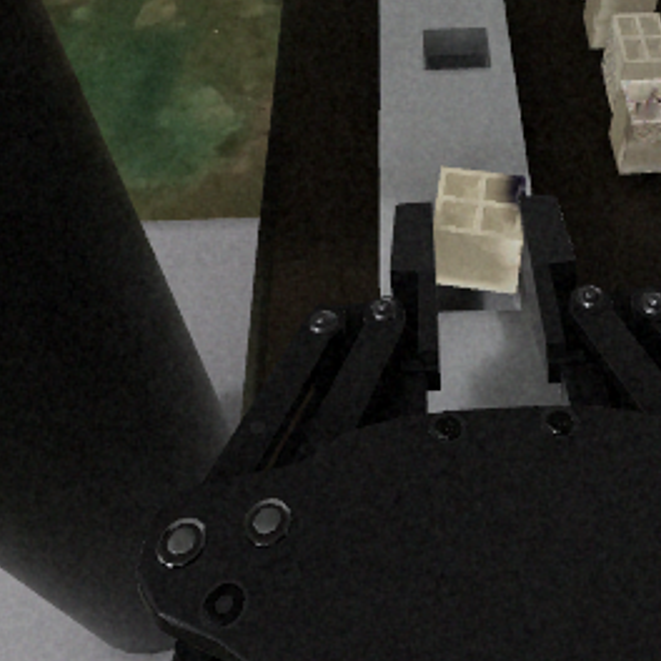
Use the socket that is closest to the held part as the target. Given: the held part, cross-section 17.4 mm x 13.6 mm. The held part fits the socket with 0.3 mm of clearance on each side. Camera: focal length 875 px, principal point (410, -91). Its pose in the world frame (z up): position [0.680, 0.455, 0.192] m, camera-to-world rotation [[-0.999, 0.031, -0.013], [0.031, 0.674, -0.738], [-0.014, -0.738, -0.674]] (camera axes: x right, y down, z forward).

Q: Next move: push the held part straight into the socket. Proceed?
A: No. Roll the held part 10° anticlockwise, as seen from its top. Shift the held part 1.6 mm toward the viewer. Then guide it straight in.
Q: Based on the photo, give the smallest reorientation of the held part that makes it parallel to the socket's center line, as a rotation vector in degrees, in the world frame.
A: [1, -1, 0]
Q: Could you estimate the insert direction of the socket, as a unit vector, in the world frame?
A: [0.00, 0.00, -1.00]
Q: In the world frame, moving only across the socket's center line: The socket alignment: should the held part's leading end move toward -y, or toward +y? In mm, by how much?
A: 1.6 mm +y
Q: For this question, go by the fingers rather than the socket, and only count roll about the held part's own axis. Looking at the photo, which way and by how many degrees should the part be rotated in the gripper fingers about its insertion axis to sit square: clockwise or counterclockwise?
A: counterclockwise, 9°
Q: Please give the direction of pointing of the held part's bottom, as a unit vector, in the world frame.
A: [-0.01, -0.02, -1.00]
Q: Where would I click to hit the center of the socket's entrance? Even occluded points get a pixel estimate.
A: (476, 278)
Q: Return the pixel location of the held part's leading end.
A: (477, 257)
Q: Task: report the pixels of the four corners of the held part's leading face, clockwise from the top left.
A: (441, 223), (519, 232), (515, 294), (433, 283)
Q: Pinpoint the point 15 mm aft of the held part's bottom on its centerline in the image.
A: (479, 224)
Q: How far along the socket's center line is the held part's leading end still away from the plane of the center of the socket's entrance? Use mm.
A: 6.4 mm
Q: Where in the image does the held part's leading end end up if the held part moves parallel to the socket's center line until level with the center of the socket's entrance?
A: (476, 271)
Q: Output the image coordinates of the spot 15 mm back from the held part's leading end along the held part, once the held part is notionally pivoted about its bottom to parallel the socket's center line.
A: (480, 223)
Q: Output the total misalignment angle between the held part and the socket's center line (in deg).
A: 1
